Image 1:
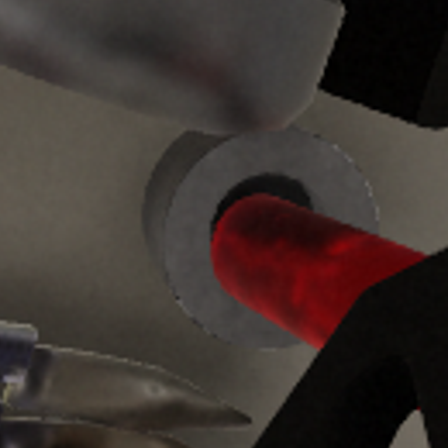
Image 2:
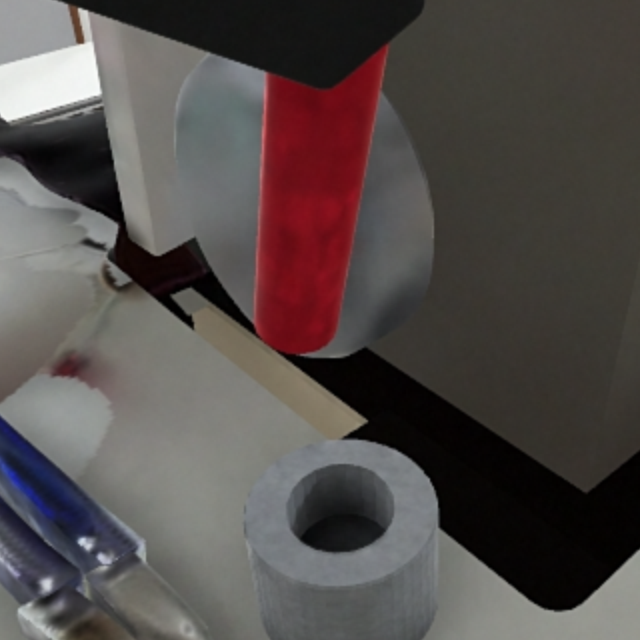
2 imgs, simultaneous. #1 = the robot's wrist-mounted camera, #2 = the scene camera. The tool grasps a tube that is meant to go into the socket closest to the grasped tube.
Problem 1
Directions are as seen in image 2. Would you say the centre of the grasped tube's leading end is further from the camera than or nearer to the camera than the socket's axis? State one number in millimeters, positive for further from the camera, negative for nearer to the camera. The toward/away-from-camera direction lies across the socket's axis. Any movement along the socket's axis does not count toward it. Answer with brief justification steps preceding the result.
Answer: Image 2: leading end at (295,323), socket at (340,505)
Image 1: leading end at (258,249), socket at (272,238)
Let g be the gap along the axis, d the offset away from image 2's camera, and s the offset to the right in image 2
s ≈ -3.9 mm
In image 2 it looks 26.4 mm out along the axis: 0.68 g + 0.73 d + 0.02 s = 26.4
In image 1 it looks -0.5 mm out along the axis: 0.28 g - 0.94 d + 0.2 s = -0.5
Solving: g = 29.7 mm, d = 8.6 mm
Answer: +8.6
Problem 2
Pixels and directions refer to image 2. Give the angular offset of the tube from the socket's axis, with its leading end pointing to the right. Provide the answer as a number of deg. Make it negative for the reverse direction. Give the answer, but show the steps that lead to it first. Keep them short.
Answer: Leading end at (295,323)
30 mm back along its center line: (313,141)
If it were straight, that would be at (274,132)
The difference has a component of 38.2 px to the right
At about 7.88 px/mm, that's 38.2 / 7.88 = 4.8 mm
Its rear end leans asin(4.8 / 30) = 9° that way, so its leading end points to the left
Answer: -9
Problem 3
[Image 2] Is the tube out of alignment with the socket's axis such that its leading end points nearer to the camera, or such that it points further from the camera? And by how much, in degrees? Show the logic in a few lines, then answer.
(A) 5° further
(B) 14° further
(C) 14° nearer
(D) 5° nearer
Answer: If it were straight, the tube would be seen about 55° from end-on
It's seen about 50° from end-on
Its rear end leans 55 - 50 = 5° nearer to the camera, so its leading end points further from the camera
Answer: A
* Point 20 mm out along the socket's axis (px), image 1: (305,268)
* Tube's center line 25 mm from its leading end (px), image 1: (349,289)
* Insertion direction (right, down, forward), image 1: [-0.23, 0.00, 0.97]
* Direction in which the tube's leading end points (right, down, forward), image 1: [-0.41, 0.02, 0.91]
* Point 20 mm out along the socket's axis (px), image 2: (331,409)
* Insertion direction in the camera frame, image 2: [0.06, 0.84, 0.54]
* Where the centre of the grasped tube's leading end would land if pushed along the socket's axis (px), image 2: (312,470)
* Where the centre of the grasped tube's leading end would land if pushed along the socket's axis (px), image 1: (215,207)
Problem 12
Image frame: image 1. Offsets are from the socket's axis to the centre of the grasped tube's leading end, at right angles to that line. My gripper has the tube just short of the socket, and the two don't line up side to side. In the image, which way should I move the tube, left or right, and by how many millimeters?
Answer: Right, 8.0 mm
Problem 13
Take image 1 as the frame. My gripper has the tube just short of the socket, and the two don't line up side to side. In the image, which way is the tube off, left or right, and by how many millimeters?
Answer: Left, 8.0 mm
